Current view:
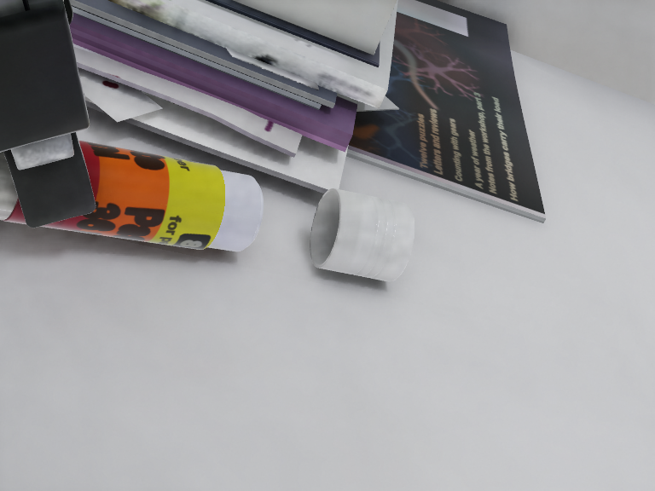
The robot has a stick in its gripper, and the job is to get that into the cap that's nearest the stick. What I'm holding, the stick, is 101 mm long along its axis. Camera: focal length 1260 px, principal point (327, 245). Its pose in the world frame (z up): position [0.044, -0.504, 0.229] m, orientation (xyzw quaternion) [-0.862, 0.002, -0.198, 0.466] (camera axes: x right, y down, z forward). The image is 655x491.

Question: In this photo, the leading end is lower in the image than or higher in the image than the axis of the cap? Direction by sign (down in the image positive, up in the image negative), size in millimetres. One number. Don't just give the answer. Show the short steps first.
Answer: Leading end at (247, 214), cap at (324, 227)
Gap along the axis ≈ 29.5 mm
Pushed straight in, it lands at (326, 230)
Its miss has a component of 1.8 px down in the image
Scale that way ≈ 2.81 px/mm
Offset = 1.8 / 2.81 = 0.6 mm
So: 0.6
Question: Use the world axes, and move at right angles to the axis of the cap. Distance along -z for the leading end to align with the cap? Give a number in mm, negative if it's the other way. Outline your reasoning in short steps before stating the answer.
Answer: Move down in the image ≈ -0.6 mm, along [0.00, -0.51, -0.86]
Move farther from the camera ≈ 1.9 mm, along [0.00, 0.86, -0.51]
z: -0.6 × -0.86 + 1.9 × -0.51 = -0.5 mm
So: 0.5
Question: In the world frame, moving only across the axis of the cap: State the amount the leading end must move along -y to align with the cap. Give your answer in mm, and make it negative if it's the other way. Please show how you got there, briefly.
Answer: Move down in the image ≈ -0.6 mm, along [0.00, -0.51, -0.86]
Move farther from the camera ≈ 1.9 mm, along [0.00, 0.86, -0.51]
y: -0.6 × -0.51 + 1.9 × 0.86 = 1.9 mm
So: -1.9
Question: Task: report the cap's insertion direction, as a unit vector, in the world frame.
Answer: [1.00, 0.00, 0.00]
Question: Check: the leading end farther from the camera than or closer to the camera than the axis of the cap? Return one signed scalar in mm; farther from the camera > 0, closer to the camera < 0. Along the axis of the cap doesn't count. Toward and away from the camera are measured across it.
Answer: -1.9
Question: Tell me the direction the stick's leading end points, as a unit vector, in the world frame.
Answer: [0.98, 0.17, -0.06]
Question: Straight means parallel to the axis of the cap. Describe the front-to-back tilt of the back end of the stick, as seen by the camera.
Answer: Leaning toward the camera
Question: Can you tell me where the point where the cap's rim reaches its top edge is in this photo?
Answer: (332, 190)
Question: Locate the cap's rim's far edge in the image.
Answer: (312, 225)
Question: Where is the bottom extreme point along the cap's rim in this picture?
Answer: (317, 265)
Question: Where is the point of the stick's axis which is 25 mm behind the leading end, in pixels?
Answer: (182, 203)
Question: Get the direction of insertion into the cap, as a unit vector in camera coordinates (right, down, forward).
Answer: [0.92, 0.18, 0.34]
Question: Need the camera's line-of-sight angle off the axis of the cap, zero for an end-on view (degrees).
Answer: 70
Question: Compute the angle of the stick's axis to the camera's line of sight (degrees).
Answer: 64
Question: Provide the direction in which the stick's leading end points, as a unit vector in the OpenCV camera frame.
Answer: [0.85, 0.13, 0.50]
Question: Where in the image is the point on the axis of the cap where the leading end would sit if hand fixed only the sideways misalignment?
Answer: (246, 212)
